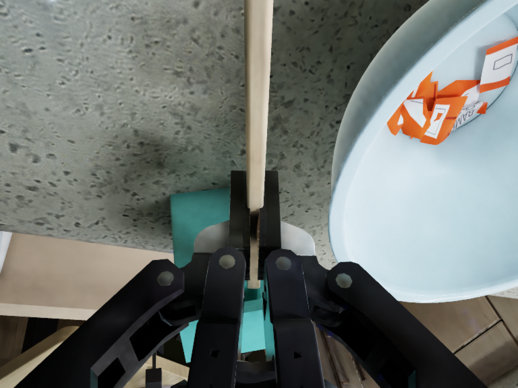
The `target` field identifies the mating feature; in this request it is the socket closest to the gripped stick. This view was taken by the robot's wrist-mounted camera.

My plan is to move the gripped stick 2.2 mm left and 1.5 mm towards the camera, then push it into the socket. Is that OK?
Not yet. Tilt the gripped stick's tail end 7.1° away from the camera, pivoting on its leading end. Twist it 9.5° counterclockwise, as seen from its tail end. Then make that move, and slide it straight in.

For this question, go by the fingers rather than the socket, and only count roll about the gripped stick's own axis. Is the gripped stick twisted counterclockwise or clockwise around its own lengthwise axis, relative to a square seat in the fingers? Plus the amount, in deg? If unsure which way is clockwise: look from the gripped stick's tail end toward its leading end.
counterclockwise, 1.1°

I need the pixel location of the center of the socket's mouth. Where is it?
(248, 291)

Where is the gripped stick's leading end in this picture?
(253, 283)

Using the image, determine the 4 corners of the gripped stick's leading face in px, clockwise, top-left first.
(246, 277), (259, 276), (260, 289), (246, 289)

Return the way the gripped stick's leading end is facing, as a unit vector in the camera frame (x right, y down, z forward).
[-0.02, 0.63, 0.78]

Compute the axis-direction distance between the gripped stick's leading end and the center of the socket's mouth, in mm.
4.6 mm

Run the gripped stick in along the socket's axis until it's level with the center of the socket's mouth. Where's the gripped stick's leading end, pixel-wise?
(253, 288)
